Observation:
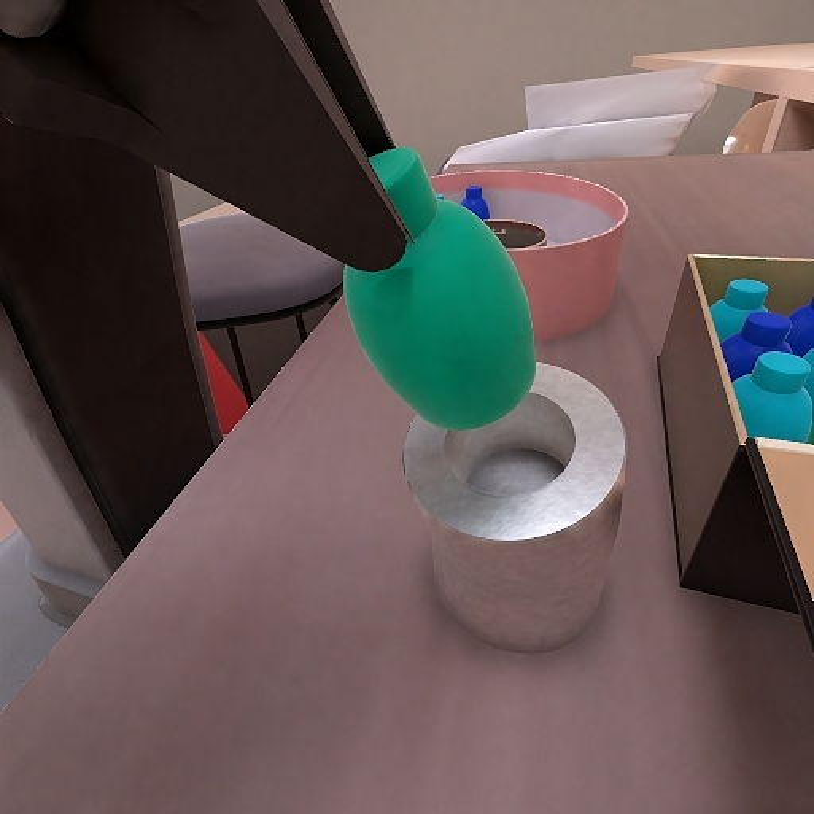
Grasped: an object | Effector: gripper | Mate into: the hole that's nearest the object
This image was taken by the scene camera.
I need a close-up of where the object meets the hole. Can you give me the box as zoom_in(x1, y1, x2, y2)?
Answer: zoom_in(260, 160, 700, 600)
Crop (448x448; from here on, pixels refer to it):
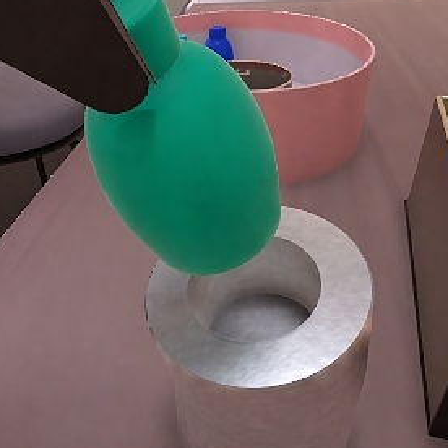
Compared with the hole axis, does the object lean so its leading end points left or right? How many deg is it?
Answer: right, 9°
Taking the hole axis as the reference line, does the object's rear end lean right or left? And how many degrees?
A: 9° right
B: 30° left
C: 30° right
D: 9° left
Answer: D
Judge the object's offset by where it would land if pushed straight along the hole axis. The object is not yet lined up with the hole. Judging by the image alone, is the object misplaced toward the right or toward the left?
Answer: Toward the left
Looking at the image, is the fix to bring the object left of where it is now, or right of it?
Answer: The fix is to bring it right.
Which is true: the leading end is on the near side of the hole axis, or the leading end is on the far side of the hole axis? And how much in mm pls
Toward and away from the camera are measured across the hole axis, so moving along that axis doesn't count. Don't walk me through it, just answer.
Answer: near side, 3.9 mm
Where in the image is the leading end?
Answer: (217, 227)
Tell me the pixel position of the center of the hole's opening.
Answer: (251, 284)
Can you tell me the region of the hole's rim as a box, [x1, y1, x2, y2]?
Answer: [186, 234, 321, 342]
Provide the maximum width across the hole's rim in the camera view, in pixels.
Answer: 135 px
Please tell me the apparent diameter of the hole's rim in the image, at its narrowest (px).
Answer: 107 px
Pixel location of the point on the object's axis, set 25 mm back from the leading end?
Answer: (162, 116)
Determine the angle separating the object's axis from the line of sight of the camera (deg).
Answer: 46°
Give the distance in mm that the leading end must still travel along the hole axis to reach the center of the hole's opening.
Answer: 24.3 mm
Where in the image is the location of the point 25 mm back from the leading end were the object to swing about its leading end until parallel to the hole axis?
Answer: (188, 110)
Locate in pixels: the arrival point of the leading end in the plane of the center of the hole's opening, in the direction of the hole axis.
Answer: (236, 302)
